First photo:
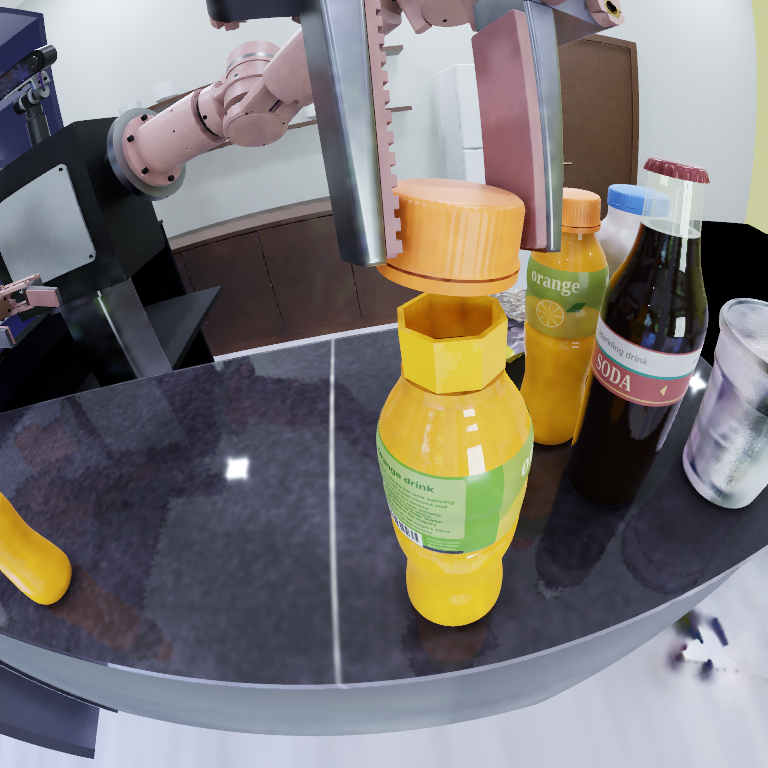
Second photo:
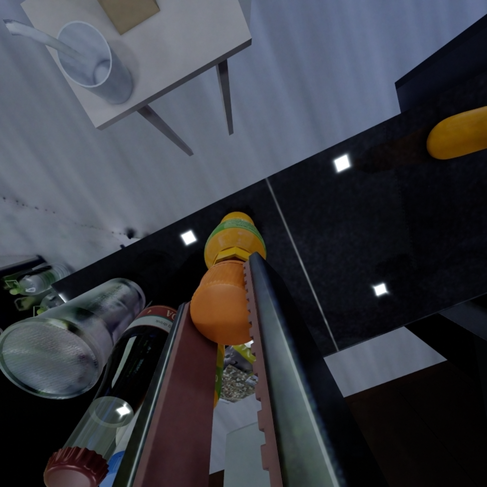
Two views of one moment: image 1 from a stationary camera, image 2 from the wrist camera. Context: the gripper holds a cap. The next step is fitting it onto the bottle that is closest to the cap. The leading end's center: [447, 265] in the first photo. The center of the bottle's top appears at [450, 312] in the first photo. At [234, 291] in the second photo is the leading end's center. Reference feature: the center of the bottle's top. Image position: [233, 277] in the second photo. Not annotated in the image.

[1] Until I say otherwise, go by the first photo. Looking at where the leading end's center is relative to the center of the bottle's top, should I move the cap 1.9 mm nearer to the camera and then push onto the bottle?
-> Not yet. Tilt the cap's tail end 9° to the left, pivoting on its leading end. Then make that move, and guide it straight on.
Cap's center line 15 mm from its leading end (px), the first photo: [453, 200]
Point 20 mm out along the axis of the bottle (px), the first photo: [445, 230]
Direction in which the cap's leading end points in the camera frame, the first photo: [-0.02, 0.78, 0.63]
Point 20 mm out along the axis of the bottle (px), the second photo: [232, 298]
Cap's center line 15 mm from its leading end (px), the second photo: [227, 312]
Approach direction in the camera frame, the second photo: [-0.02, -0.25, 0.97]
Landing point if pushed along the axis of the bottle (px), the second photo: [234, 280]
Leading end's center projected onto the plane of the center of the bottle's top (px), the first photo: [449, 308]
